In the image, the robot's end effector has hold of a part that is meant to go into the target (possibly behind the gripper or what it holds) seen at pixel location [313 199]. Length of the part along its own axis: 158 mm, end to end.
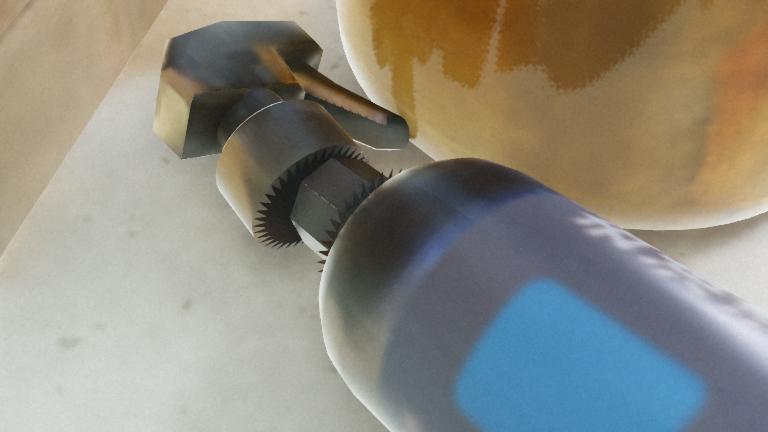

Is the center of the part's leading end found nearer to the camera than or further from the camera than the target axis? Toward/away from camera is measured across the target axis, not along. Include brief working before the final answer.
Leading end at (332, 201), target at (313, 199)
Gap along the axis ≈ 5.2 mm
Pushed straight in, it lands at (319, 185)
Its miss has a component of 7.6 px nearer to the camera
Scale that way ≈ 2.53 px/mm
Offset = 7.6 / 2.53 = 3.0 mm
Answer: Nearer
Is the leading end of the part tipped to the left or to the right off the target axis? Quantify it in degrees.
9° left
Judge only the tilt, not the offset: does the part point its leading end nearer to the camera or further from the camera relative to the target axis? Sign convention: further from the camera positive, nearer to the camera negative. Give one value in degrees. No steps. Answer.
14
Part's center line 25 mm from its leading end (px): (408, 259)
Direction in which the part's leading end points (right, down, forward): [-0.60, -0.45, 0.66]
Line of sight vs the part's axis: 45°
